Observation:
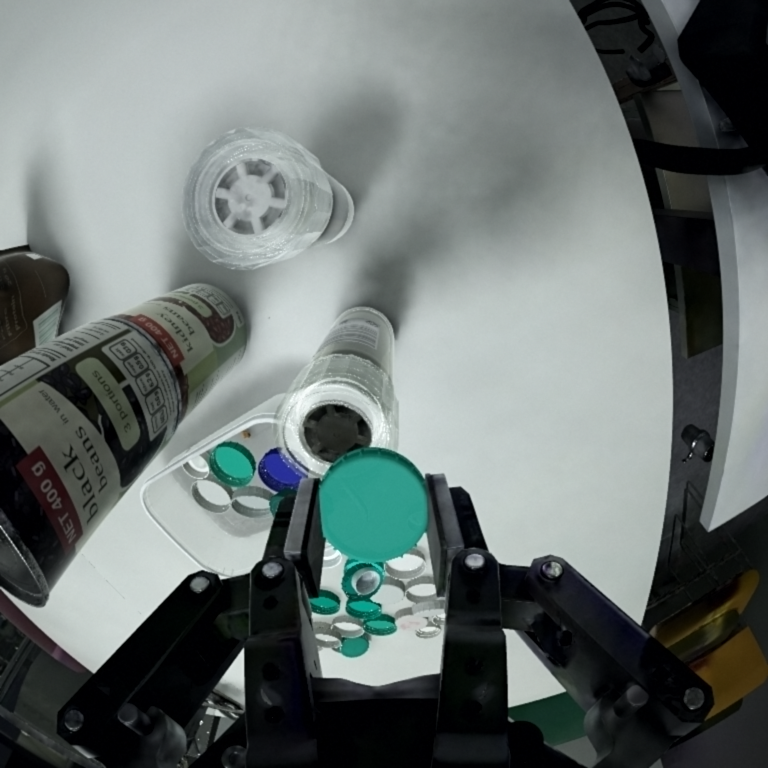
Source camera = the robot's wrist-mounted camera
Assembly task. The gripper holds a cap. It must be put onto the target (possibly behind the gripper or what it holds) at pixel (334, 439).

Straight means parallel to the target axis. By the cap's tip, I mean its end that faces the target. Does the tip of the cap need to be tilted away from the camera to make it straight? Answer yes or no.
no
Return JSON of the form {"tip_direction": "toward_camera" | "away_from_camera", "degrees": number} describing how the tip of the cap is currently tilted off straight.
{"tip_direction": "away_from_camera", "degrees": 28}
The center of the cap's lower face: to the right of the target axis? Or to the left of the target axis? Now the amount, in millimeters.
18 mm right
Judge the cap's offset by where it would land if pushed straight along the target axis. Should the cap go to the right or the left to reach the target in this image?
The left
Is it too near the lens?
No
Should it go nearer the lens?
Yes
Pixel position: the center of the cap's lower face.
(373, 503)
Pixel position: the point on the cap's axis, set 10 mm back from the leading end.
(372, 510)
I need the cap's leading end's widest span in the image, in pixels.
112
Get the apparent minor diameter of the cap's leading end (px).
107
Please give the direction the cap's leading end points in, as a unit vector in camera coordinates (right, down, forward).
[-0.01, 0.08, 1.00]
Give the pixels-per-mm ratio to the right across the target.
2.8
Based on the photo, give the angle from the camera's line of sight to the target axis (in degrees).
33
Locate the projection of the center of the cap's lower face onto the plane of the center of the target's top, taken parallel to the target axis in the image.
(375, 481)
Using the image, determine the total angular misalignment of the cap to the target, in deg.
28
